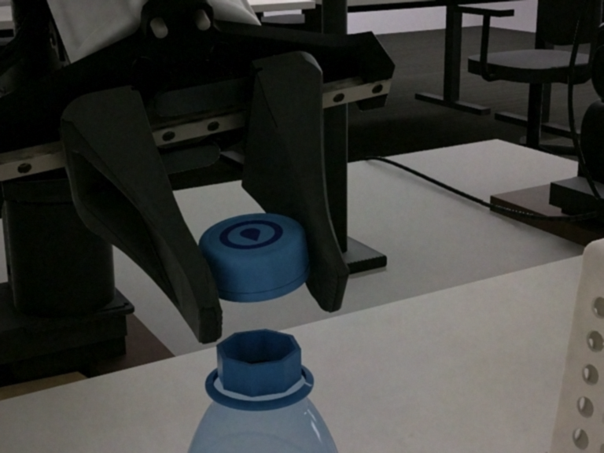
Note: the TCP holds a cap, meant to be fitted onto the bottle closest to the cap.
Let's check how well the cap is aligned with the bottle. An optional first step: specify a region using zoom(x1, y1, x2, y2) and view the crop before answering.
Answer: zoom(140, 190, 370, 420)
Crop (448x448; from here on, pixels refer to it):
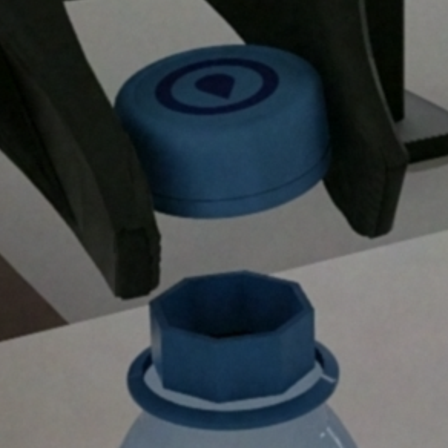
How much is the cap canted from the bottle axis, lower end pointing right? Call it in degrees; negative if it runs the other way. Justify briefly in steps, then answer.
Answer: Lower end at [226, 165]
10 mm back along its center line: [219, 106]
If it were straight, that would be at [224, 102]
The difference has a component of 5.3 px left
At about 6.83 px/mm, that's 5.3 / 6.83 = 0.8 mm
Its top leans asin(0.8 / 10) = 5° that way, so its lower end points right
Answer: 5
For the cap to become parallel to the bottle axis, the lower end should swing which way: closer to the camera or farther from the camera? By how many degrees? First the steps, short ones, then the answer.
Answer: Lower end at [226, 165]
10 mm back along its center line: [219, 106]
If it were straight, that would be at [224, 102]
The difference has a component of 2.9 px closer to the camera
At about 2.25 px/mm, that's 2.9 / 2.25 = 1.3 mm
Its top leans asin(1.3 / 10) = 7° that way, so its lower end points farther from the camera
Answer: 7° closer
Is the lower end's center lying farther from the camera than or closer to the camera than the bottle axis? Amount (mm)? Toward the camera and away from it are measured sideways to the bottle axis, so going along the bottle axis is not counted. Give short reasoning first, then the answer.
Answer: Lower end at [226, 165], bottle at [231, 305]
Gap along the axis ≈ 22.7 mm
Pushed straight on, it lands at [231, 304]
Its miss has a component of 0.8 px farther from the camera
Scale that way ≈ 2.86 px/mm
Offset = 0.8 / 2.86 = 0.3 mm
Answer: 0.3 mm farther
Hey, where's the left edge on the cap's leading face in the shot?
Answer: [121, 176]
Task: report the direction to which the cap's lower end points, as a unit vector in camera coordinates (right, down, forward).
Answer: [0.09, 0.90, 0.44]
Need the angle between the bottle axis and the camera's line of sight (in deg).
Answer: 64
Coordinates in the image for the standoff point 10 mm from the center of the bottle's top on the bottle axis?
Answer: [229, 245]
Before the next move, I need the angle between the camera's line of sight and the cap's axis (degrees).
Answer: 61
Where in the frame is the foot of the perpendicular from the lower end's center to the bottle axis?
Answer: [227, 166]
